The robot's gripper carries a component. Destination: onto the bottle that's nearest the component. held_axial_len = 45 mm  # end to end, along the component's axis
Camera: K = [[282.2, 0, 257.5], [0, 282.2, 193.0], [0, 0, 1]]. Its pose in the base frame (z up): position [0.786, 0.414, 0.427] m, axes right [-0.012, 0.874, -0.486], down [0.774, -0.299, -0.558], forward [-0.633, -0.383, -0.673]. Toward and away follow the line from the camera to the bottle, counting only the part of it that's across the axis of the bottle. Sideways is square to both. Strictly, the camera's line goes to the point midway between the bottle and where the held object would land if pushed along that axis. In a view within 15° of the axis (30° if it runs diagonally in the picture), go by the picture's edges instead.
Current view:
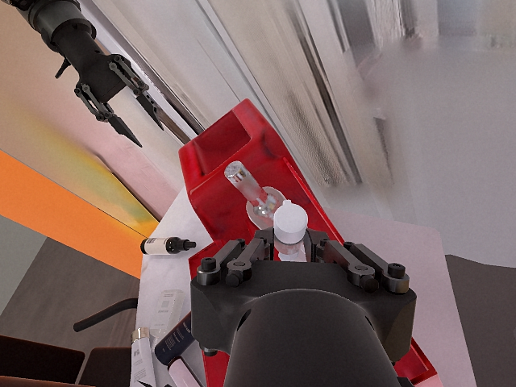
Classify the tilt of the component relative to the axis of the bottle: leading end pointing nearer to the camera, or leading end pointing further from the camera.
further
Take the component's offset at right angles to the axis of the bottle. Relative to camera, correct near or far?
Near
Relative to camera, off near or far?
Far
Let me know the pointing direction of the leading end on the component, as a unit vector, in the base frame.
[-0.15, -0.44, -0.88]
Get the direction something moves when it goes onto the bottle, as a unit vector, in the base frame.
[0.00, 0.00, -1.00]
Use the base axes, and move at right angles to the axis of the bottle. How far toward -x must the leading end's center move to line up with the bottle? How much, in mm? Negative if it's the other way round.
-5
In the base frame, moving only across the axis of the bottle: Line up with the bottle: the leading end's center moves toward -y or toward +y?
-y
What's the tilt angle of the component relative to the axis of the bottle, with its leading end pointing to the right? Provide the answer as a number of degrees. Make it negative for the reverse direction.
-15.9
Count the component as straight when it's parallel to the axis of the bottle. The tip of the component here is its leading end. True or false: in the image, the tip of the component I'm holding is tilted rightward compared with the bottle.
False
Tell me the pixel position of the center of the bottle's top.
x=288, y=252
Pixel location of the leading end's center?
x=287, y=240
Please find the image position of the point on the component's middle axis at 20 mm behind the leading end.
x=289, y=231
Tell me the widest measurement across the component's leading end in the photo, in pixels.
30 px
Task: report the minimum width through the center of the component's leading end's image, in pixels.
28 px
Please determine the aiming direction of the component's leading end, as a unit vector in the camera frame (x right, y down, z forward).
[0.04, 0.51, 0.86]
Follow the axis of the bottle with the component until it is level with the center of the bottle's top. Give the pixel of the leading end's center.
x=292, y=245
